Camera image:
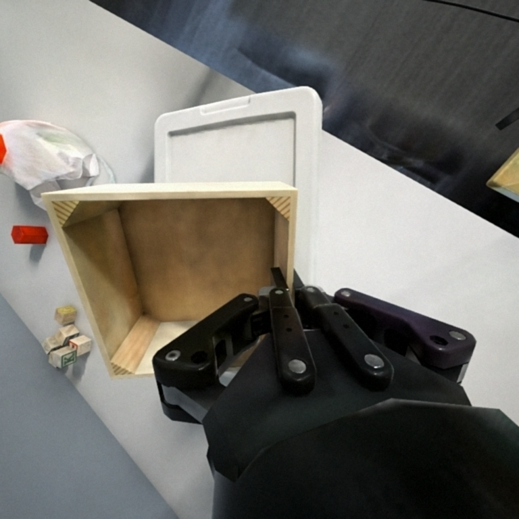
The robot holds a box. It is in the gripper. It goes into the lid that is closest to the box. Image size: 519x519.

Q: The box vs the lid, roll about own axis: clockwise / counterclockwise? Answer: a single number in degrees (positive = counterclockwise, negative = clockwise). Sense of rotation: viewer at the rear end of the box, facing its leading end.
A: 0
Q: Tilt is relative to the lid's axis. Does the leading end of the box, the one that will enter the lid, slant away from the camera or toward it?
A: away
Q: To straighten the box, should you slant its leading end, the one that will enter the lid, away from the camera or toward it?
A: toward
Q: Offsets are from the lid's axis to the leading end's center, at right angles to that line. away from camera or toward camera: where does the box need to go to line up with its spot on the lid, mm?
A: away from camera, 12.5 mm
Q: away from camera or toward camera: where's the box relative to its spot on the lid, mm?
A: toward camera, 12.5 mm
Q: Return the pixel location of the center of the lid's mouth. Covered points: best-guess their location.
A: [222, 254]
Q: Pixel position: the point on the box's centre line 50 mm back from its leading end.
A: [193, 290]
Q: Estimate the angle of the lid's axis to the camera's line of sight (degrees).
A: 29°
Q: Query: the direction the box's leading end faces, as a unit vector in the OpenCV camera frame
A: [-0.07, -0.39, 0.92]
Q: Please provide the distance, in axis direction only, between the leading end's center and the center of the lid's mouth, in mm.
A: 55.3 mm
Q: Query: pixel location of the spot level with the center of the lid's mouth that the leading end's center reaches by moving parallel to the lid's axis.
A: [232, 257]
